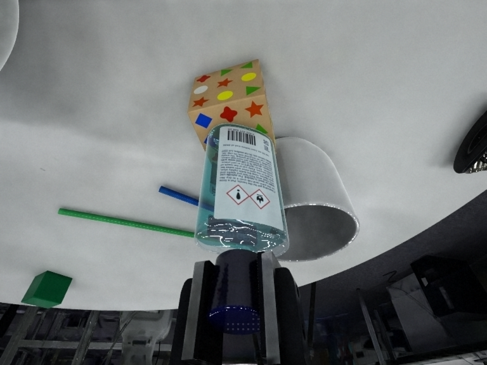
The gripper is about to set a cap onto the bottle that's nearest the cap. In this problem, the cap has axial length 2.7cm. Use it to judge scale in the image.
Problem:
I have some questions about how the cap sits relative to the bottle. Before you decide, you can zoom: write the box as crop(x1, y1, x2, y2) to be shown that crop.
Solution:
crop(160, 230, 290, 360)
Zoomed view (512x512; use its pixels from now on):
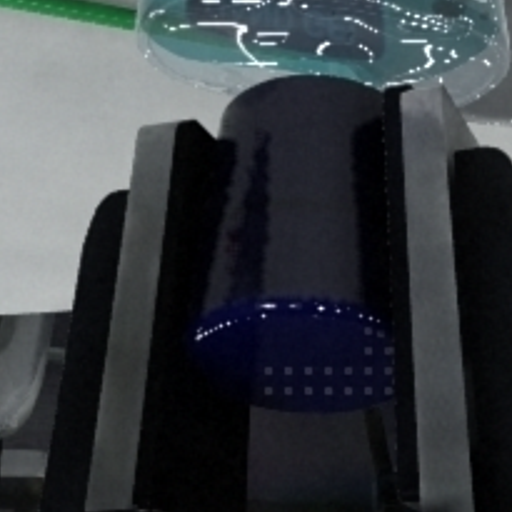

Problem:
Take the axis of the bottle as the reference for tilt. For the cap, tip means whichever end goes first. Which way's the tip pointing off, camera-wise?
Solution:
Away from the camera.

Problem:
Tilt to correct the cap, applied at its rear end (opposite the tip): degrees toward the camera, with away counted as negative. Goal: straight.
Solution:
-10°

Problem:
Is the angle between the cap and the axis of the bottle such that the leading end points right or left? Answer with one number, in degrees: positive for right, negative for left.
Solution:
4
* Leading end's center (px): (317, 133)
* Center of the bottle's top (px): (328, 89)
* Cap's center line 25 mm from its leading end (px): (303, 350)
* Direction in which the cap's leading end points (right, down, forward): [0.05, -0.61, 0.79]
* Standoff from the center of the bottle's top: 0.60 cm
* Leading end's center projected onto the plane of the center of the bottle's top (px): (316, 87)
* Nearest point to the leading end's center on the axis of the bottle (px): (329, 135)
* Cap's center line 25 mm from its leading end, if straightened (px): (319, 365)
